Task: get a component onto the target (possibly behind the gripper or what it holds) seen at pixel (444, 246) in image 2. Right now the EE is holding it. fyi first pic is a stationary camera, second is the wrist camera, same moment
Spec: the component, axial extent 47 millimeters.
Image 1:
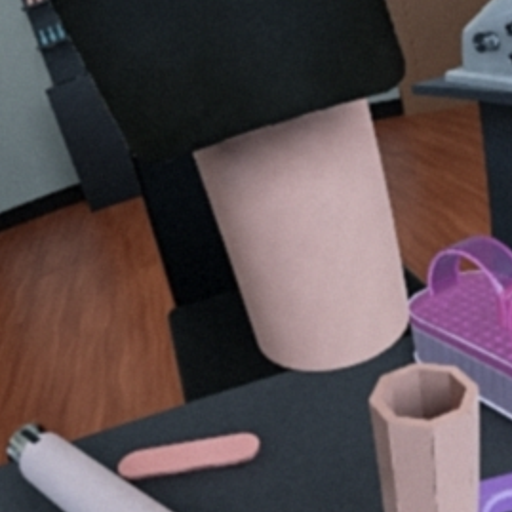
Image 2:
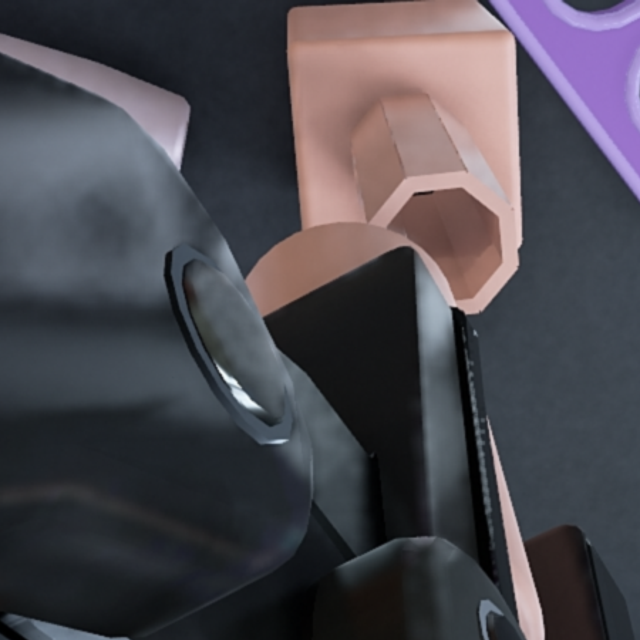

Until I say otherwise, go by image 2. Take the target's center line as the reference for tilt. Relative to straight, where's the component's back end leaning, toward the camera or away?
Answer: It's leaning away from the camera.

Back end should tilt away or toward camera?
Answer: toward

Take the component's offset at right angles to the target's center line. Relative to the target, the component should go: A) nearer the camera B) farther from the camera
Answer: A

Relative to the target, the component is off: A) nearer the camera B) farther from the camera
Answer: B

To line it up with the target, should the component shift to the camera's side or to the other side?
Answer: the camera's side

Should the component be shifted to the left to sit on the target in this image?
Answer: No

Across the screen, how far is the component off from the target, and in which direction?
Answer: 9.5 mm to the left
